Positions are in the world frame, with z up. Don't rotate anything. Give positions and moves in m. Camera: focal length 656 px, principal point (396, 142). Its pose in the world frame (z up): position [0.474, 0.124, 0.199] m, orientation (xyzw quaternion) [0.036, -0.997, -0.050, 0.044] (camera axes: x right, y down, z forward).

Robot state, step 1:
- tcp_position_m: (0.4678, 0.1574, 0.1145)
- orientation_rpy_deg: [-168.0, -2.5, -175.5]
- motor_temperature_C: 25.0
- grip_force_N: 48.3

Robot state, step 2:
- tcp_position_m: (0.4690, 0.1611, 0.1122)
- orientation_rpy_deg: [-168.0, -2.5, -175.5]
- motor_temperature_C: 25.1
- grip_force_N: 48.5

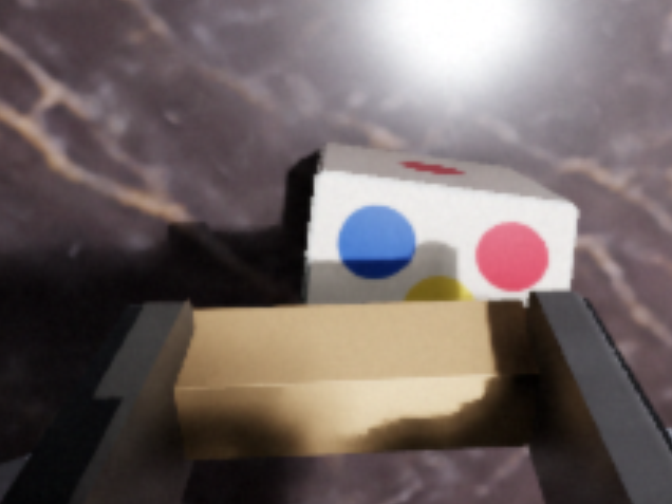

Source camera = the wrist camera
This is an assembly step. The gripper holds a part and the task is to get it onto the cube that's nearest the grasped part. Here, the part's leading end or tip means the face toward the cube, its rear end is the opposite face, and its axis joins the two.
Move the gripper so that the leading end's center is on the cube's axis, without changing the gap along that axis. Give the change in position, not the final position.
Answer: (-0.0171, 0.0094, 0.0000)
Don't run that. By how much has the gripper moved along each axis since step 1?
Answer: (0.0012, 0.0037, -0.0023)
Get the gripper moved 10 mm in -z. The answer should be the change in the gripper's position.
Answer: (0.0000, 0.0000, -0.0100)
